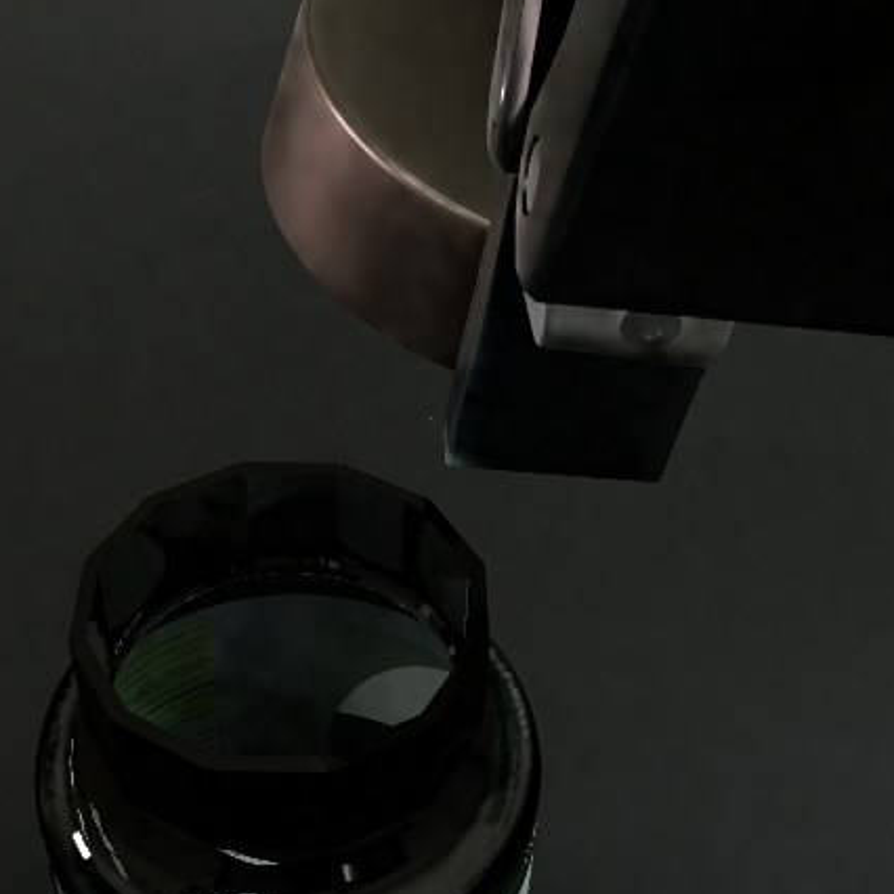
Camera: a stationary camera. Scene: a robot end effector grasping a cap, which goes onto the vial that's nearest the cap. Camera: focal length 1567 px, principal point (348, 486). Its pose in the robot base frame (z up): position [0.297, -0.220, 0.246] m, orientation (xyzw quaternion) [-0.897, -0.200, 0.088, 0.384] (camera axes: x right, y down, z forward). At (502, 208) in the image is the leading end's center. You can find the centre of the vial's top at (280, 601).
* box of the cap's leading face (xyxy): [260, 50, 730, 397]
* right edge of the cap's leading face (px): (729, 263)
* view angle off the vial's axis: 42°
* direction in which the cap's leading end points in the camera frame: [-0.27, 0.61, 0.75]
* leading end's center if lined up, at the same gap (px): (268, 353)
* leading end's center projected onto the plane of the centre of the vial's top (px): (484, 451)
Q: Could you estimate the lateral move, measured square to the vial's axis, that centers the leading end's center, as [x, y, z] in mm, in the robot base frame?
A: [-11.6, -33.2, 0.0]
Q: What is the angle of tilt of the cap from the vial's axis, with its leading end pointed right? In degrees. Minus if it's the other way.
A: -16
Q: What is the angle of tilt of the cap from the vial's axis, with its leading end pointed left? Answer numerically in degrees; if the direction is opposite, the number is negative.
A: +16
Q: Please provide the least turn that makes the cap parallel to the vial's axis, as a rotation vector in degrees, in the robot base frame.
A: [0, -17, 0]
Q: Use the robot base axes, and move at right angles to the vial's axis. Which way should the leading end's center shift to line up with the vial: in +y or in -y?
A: -y
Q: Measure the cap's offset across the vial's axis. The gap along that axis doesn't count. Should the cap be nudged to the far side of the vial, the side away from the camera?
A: No
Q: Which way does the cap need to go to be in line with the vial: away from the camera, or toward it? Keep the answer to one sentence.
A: It needs to go toward the camera.
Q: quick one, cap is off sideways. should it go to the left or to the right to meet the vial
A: to the left
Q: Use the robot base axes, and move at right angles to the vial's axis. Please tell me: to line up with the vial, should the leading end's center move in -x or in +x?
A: -x
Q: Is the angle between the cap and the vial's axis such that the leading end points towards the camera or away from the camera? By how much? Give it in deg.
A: away, 7°
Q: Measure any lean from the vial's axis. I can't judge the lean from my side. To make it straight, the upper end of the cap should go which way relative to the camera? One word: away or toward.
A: away
